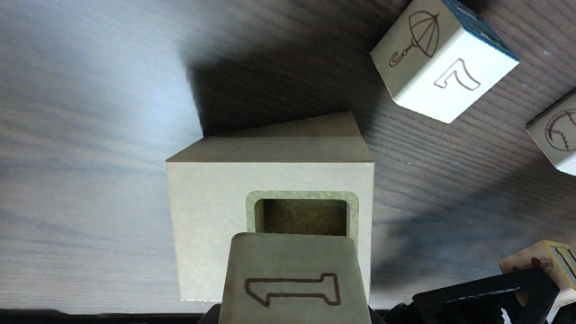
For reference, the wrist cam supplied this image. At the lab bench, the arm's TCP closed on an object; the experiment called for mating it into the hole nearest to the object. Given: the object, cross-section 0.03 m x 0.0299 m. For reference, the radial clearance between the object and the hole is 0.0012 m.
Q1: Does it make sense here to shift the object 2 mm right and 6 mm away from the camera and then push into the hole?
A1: Not yet. Swing the object's back end 7.9° left and 20.1° towards the camera, pivoting on its leading end. Roll it 6.0° counterclockwise, as seen from its back end. Then make that move, and guide it straight in.

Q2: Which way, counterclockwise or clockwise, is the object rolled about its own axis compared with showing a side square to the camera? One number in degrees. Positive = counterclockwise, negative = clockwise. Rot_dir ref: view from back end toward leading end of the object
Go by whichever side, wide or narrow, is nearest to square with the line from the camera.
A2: -4.5
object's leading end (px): (290, 273)
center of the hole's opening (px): (302, 243)
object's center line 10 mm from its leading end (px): (290, 308)
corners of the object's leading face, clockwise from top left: (231, 230), (357, 235), (338, 309), (233, 305)
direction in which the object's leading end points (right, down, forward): [-0.01, -0.58, 0.81]
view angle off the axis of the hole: 27.2°
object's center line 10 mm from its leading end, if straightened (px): (286, 296)
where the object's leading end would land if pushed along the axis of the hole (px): (297, 225)
